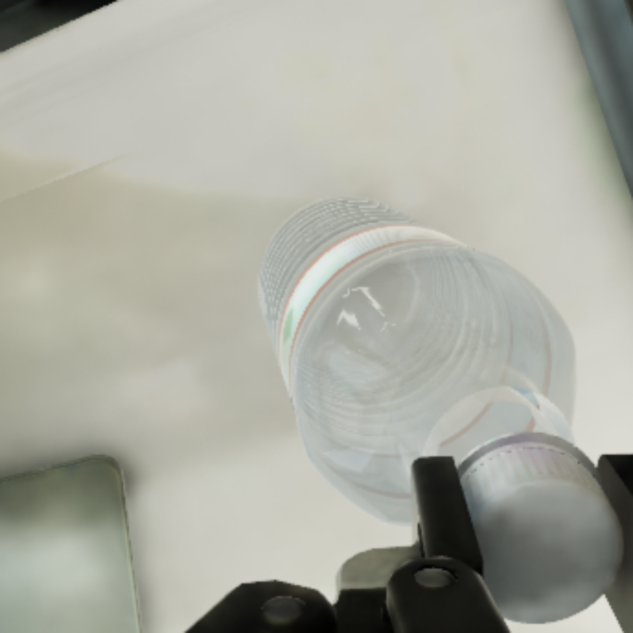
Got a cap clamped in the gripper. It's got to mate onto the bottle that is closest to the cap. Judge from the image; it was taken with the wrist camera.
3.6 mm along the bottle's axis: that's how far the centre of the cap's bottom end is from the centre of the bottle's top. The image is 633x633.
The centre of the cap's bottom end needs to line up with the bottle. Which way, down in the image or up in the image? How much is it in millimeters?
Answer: up, 6.4 mm
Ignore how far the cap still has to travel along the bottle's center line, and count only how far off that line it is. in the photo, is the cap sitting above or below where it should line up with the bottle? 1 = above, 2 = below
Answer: 2
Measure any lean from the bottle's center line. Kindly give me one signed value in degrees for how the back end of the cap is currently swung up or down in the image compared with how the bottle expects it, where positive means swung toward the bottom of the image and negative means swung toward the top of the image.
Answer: +4.4°
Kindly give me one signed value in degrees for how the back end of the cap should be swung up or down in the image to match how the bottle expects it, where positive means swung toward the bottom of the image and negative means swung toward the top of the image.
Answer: -4.4°
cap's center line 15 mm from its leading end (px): (540, 550)
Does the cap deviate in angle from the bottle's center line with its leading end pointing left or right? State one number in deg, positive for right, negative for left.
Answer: +7.1
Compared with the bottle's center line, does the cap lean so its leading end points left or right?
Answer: right
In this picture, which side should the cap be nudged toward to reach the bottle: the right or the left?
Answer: It should be nudged toward the left.
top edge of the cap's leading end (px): (527, 430)
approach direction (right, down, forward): [-0.14, -0.26, 0.96]
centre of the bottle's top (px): (499, 464)
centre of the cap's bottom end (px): (522, 506)
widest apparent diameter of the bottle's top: 133 px
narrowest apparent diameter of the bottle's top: 120 px
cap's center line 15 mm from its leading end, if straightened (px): (552, 543)
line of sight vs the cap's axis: 28.4 degrees
